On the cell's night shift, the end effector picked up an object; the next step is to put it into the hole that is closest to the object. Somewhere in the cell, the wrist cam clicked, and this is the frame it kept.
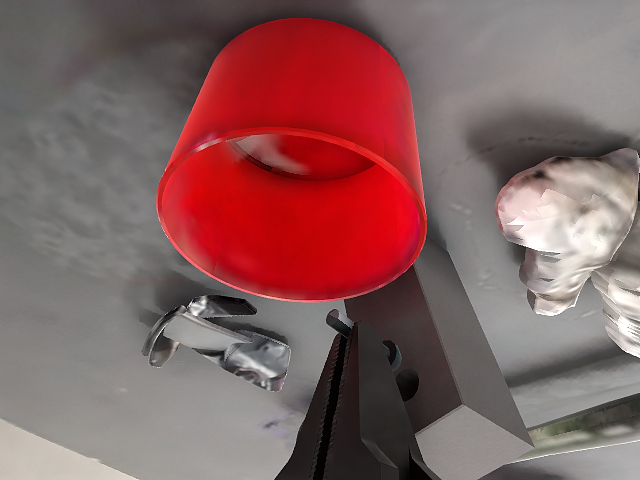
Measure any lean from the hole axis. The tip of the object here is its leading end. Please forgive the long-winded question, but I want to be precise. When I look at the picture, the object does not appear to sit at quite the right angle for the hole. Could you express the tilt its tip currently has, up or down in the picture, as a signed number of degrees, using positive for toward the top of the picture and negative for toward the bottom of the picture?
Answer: -3.9°
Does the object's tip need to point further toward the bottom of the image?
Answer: No
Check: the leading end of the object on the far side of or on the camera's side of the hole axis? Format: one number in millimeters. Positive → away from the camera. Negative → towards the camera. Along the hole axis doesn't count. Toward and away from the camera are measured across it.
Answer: -0.2
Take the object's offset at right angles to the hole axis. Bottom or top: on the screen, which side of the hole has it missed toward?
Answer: top
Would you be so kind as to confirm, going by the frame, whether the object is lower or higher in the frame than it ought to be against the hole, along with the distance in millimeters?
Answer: Higher, 3.1 mm
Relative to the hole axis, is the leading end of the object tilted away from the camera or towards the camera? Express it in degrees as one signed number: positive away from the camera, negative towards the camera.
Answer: 0.3
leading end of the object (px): (393, 362)
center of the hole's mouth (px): (405, 384)
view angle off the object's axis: 47.8°
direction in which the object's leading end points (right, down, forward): [0.68, 0.56, 0.48]
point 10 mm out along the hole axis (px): (377, 368)
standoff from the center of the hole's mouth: 6.8 mm
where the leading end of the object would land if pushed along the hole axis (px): (412, 373)
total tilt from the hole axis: 4.0°
